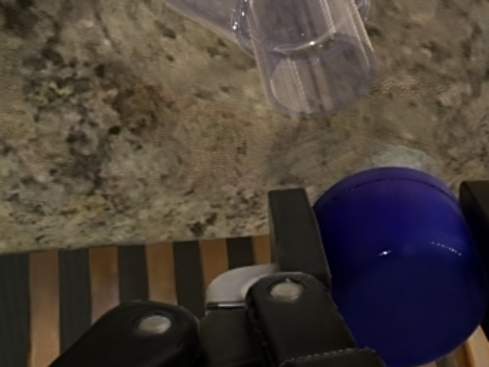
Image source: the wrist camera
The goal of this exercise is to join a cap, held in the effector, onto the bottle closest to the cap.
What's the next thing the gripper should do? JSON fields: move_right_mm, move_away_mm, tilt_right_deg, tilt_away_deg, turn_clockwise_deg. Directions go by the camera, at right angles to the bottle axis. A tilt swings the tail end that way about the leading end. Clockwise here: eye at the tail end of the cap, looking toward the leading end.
{"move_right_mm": -2.3, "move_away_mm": -7.0, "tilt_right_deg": 2, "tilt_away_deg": 16, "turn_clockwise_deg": 0}
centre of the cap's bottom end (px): (382, 232)
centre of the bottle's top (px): (320, 77)
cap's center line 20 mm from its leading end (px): (403, 306)
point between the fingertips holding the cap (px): (378, 228)
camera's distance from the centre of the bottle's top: 18.9 cm
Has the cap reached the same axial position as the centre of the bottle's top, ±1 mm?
no
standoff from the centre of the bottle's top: 37.8 mm
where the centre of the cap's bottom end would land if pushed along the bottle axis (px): (337, 95)
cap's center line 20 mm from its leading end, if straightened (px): (412, 324)
